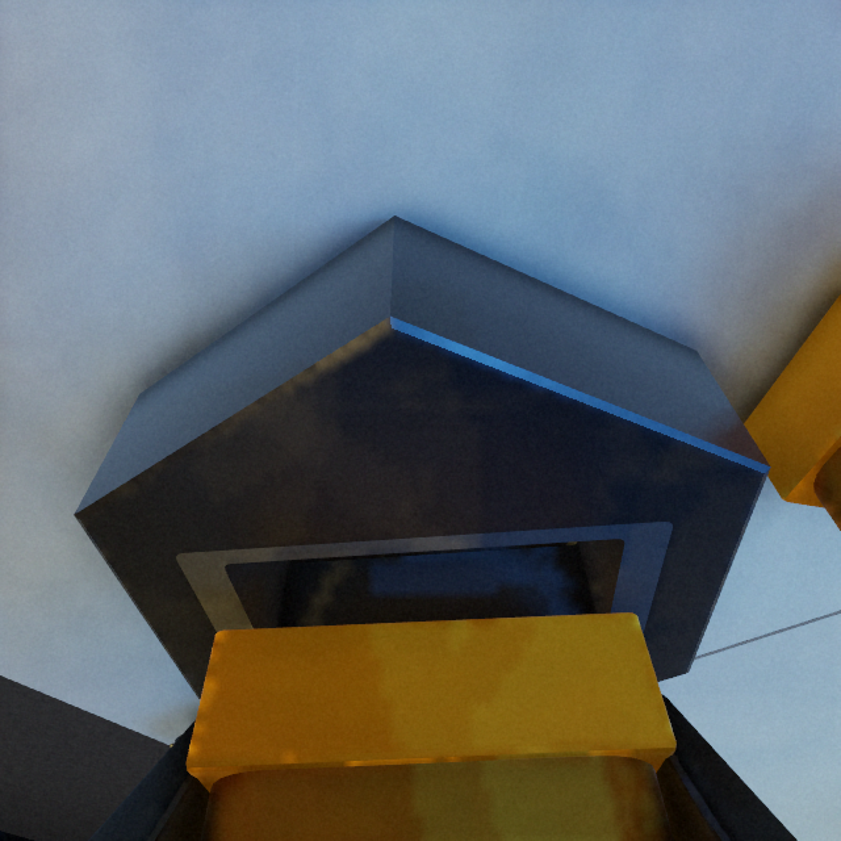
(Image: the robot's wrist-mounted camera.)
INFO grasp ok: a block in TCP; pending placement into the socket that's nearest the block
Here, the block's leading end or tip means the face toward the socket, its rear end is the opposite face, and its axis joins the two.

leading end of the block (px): [428, 667]
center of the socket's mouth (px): [428, 608]
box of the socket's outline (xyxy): [222, 538, 625, 665]
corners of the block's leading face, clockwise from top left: [213, 629], [638, 610], [603, 698], [259, 712]
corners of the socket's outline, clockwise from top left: [222, 564], [625, 538], [603, 646], [270, 665]
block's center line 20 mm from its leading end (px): [433, 806]
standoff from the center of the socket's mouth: 9.5 mm
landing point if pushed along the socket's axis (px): [427, 616]
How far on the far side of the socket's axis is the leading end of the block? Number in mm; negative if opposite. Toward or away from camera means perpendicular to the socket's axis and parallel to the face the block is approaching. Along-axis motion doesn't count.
2.3
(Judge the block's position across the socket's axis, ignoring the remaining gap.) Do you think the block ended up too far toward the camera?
No
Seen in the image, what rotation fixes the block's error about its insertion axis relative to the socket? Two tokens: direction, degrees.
anticlockwise 2.6
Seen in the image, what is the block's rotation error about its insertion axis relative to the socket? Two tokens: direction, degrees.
clockwise 2.6
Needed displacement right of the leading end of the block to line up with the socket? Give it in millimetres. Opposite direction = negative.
0.3
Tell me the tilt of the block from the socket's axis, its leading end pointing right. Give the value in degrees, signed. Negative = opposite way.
-0.6
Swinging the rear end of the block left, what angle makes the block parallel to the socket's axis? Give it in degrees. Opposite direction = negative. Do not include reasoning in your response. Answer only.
0.6
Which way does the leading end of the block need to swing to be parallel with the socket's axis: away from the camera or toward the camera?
away
